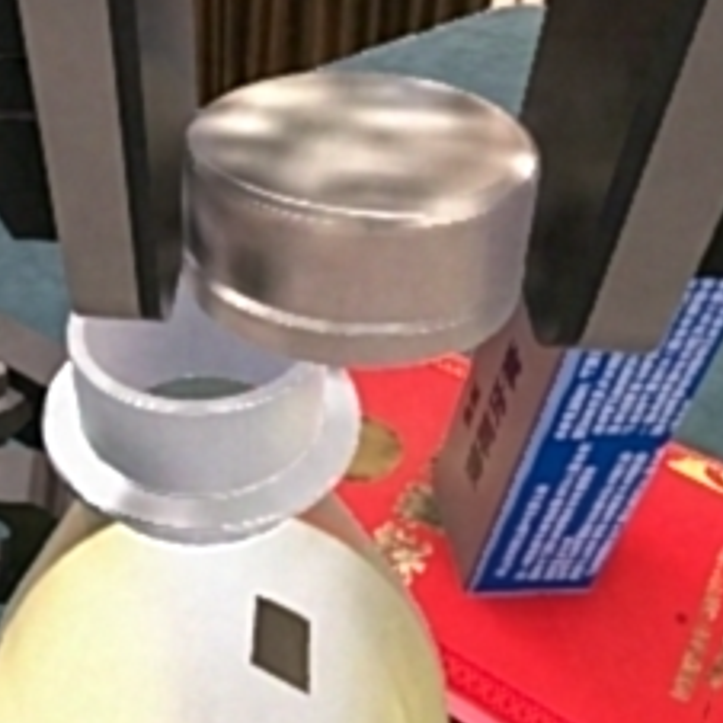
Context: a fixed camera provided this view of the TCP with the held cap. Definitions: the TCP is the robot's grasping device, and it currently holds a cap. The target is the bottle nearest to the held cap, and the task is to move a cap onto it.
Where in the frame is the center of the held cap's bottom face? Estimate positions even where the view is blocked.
(345, 263)
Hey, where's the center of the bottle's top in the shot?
(197, 319)
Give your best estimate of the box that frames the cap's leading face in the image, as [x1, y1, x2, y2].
[181, 186, 519, 370]
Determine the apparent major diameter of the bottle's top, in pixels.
263 px
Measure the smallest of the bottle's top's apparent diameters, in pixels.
165 px
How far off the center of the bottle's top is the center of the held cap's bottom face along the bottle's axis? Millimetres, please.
9 mm
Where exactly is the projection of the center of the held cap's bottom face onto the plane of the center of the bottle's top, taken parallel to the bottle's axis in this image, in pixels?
(338, 342)
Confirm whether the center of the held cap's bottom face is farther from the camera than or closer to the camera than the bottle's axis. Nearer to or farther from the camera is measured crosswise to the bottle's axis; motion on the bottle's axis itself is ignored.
closer
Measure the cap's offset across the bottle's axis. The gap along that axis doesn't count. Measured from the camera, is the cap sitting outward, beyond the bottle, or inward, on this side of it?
Inward
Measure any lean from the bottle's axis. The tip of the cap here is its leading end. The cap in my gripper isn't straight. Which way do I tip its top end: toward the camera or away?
Toward the camera.
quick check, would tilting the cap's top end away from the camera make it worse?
yes
